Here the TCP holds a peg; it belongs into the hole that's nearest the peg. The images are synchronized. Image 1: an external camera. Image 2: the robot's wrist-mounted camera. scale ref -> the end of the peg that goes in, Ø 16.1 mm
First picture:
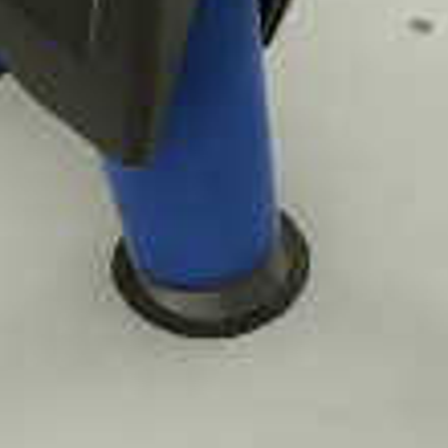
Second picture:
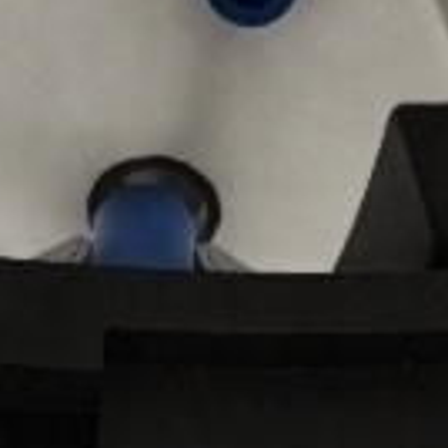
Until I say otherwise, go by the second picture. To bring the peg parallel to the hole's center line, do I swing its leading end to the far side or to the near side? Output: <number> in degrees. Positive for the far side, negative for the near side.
-9.9
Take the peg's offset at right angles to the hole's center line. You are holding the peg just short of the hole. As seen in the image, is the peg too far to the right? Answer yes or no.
No
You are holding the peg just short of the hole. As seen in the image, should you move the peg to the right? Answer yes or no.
Yes
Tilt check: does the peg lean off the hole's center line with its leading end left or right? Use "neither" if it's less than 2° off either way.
neither
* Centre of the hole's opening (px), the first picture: (211, 256)
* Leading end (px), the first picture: (204, 239)
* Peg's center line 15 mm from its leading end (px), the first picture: (178, 121)
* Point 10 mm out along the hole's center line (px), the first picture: (211, 194)
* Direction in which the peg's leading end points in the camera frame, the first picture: [0.17, 0.62, 0.77]
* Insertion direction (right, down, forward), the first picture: [0.03, 0.54, 0.84]
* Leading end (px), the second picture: (143, 228)
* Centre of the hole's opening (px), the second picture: (154, 213)
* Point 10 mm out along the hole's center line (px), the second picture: (153, 245)
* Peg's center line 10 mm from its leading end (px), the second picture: (142, 251)
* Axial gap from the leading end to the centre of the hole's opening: 4.7 mm
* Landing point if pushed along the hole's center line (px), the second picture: (144, 214)
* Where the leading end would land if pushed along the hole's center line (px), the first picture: (204, 267)
